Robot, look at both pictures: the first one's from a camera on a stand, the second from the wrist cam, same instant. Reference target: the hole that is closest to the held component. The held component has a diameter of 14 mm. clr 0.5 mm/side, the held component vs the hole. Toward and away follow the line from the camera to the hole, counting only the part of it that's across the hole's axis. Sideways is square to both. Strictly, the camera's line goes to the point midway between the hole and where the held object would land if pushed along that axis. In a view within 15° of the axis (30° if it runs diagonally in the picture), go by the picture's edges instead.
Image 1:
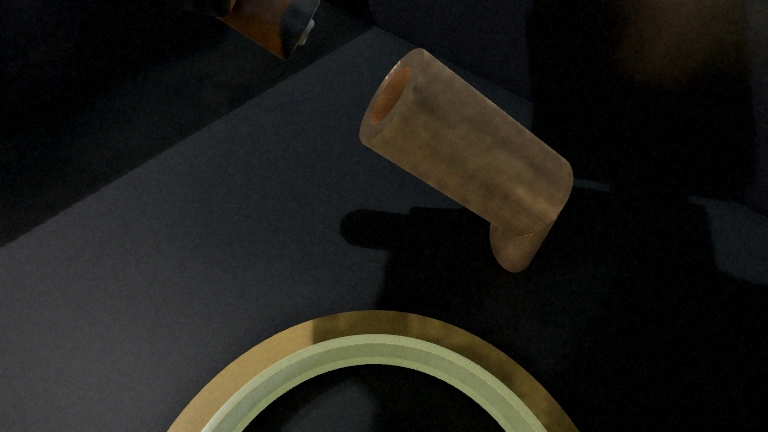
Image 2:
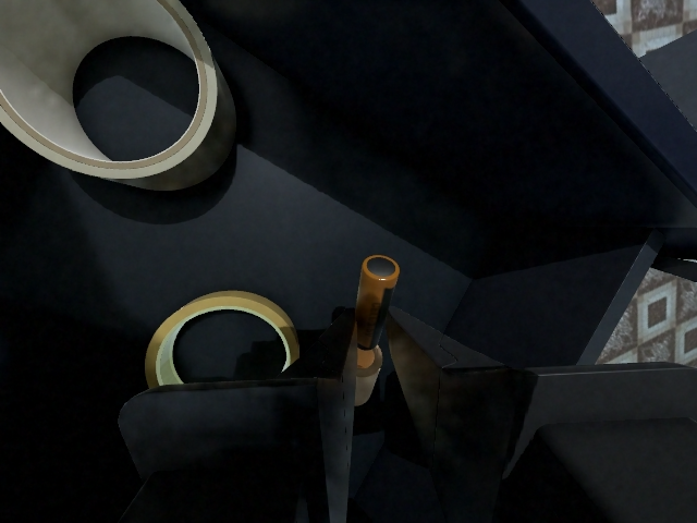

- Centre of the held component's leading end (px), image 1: (308,34)
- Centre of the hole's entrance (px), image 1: (389,95)
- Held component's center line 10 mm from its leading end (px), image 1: (263,4)
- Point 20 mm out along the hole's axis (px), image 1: (313,43)
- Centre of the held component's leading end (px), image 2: (364,339)
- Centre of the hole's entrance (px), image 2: (361,355)
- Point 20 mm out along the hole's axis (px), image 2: (365,337)
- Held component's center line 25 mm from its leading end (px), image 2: (371,308)
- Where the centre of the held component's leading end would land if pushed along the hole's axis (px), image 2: (360,358)
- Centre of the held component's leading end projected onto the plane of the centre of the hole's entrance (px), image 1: (393,93)
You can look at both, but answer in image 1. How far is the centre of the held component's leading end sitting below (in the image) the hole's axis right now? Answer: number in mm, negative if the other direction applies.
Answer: -0.8
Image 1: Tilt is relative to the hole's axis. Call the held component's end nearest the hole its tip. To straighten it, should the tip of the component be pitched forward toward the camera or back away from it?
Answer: The tip should be pitched back away from the camera.
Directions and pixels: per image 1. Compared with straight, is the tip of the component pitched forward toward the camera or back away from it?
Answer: The tip is pitched forward toward the camera.
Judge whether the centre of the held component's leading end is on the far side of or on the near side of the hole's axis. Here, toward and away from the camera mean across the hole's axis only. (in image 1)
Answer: Near side
